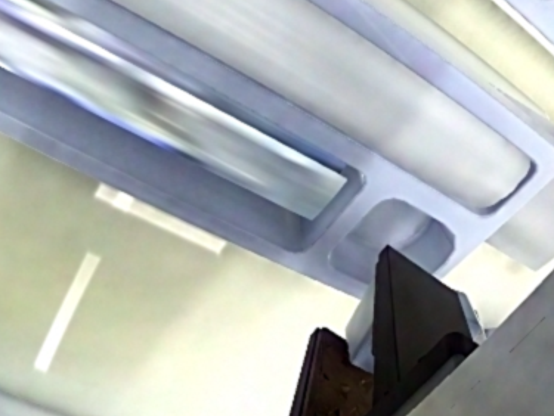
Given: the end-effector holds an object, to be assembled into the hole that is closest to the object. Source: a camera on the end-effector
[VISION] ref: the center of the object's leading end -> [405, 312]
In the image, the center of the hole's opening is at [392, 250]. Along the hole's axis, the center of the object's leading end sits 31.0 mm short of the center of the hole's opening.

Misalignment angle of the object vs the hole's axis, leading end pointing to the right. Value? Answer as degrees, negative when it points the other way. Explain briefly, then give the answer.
Leading end at [405, 312]
10 mm back along its center line: [411, 332]
If it were straight, that would be at [410, 337]
The difference has a component of 1.7 px to the right
At about 3.36 px/mm, that's 1.7 / 3.36 = 0.5 mm
Its rear end leans asin(0.5 / 10) = 3° that way, so its leading end points to the left
=> -3

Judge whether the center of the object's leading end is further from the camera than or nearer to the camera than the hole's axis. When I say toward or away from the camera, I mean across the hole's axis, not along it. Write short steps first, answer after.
Leading end at [405, 312], hole at [392, 250]
Gap along the axis ≈ 31.0 mm
Pushed straight in, it lands at [390, 244]
Its miss has a component of 6.2 px nearer to the camera
Scale that way ≈ 2.04 px/mm
Offset = 6.2 / 2.04 = 3.0 mm
=> nearer

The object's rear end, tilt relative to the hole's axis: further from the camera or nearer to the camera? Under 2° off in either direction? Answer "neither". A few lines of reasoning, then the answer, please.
Leading end at [405, 312]
10 mm back along its center line: [411, 332]
If it were straight, that would be at [410, 337]
The difference has a component of 3.8 px nearer to the camera
At about 1.99 px/mm, that's 3.8 / 1.99 = 1.9 mm
Its rear end leans asin(1.9 / 10) = 11° that way, so its leading end points further from the camera
=> nearer
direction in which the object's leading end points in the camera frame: [-0.14, -0.49, 0.86]
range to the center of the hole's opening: 20.0 cm
